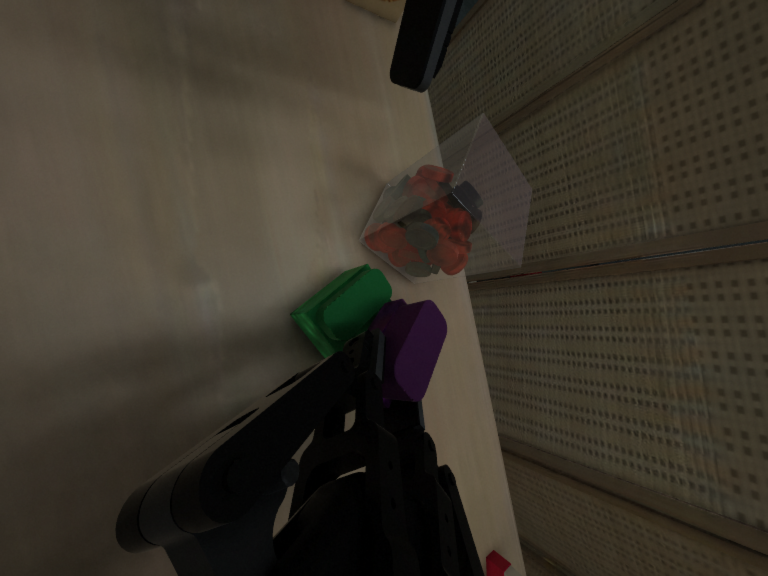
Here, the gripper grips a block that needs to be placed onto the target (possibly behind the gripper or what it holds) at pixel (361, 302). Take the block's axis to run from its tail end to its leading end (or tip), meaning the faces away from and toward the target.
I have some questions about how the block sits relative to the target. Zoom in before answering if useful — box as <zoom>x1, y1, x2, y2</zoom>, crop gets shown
<zoom>190, 190, 510, 510</zoom>
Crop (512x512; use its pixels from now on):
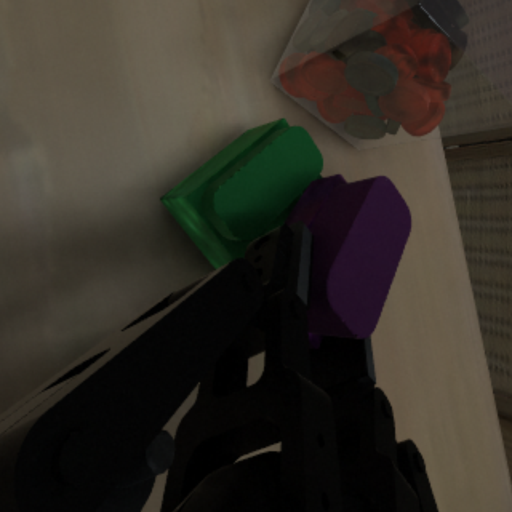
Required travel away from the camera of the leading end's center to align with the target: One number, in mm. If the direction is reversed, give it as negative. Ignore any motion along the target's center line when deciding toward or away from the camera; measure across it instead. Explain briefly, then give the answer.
Leading end at (299, 255), target at (274, 180)
Gap along the axis ≈ 8.1 mm
Pushed straight on, it lands at (289, 253)
Its miss has a component of 18.4 px farther from the camera
Scale that way ≈ 1.94 px/mm
Offset = 18.4 / 1.94 = 9.5 mm
Final answer: -9.5
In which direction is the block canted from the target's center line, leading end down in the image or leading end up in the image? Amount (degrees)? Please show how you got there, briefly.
Leading end at (299, 255)
30 mm back along its center line: (355, 250)
If it were straight, that would be at (347, 263)
The difference has a component of 12.3 px up in the image
At about 2.81 px/mm, that's 12.3 / 2.81 = 4.4 mm
Its tail end leans asin(4.4 / 30) = 8° that way, so its leading end points down in the image
Final answer: down, 8 deg
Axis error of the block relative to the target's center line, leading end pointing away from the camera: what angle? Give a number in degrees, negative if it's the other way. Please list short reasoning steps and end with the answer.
Leading end at (299, 255)
30 mm back along its center line: (355, 250)
If it were straight, that would be at (347, 263)
The difference has a component of 9.5 px farther from the camera
At about 2.04 px/mm, that's 9.5 / 2.04 = 4.7 mm
Its tail end leans asin(4.7 / 30) = 9° that way, so its leading end points closer to the camera
Final answer: -9
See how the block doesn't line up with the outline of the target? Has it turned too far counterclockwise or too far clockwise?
counterclockwise
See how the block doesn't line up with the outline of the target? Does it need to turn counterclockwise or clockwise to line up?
clockwise
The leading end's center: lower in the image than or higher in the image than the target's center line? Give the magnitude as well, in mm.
lower, 31.4 mm
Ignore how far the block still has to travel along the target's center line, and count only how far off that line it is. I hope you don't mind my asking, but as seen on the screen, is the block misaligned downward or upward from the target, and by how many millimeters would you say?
Downward, 31.4 mm
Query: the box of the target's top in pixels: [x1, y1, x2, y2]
[214, 125, 323, 240]
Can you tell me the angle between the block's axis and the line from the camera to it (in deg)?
44 deg
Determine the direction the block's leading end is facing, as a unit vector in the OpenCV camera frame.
[-0.71, 0.23, 0.67]
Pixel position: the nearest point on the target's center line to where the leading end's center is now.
(284, 178)
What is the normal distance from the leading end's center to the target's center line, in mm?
32.8 mm
